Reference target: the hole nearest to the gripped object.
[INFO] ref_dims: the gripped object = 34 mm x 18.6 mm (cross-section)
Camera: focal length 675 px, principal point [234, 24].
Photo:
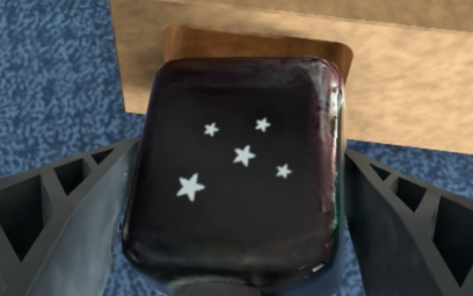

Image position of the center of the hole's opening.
[255, 66]

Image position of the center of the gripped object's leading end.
[253, 82]

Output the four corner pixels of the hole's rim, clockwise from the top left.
[162, 21], [356, 44], [339, 106], [165, 85]

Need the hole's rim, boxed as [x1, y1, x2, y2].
[162, 21, 356, 106]

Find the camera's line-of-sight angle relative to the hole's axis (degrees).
52°

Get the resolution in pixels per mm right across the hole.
5.3

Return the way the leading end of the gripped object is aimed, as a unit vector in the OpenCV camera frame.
[0.11, -0.81, 0.58]

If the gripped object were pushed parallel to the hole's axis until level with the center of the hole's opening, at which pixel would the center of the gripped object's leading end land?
[254, 66]

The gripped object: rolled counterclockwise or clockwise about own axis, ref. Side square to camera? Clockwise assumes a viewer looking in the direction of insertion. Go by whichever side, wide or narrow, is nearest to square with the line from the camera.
Counterclockwise

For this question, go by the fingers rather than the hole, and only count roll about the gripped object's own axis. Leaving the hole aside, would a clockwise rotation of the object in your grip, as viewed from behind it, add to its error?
No

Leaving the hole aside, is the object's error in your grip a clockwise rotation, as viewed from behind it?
No

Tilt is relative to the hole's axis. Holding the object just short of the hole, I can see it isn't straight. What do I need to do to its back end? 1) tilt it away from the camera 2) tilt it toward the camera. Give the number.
2

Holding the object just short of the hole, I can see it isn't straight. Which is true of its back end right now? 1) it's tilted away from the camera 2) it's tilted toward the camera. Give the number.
1

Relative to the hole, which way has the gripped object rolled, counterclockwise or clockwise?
Counterclockwise

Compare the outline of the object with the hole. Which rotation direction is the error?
Counterclockwise

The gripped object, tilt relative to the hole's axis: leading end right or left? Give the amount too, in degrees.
0°
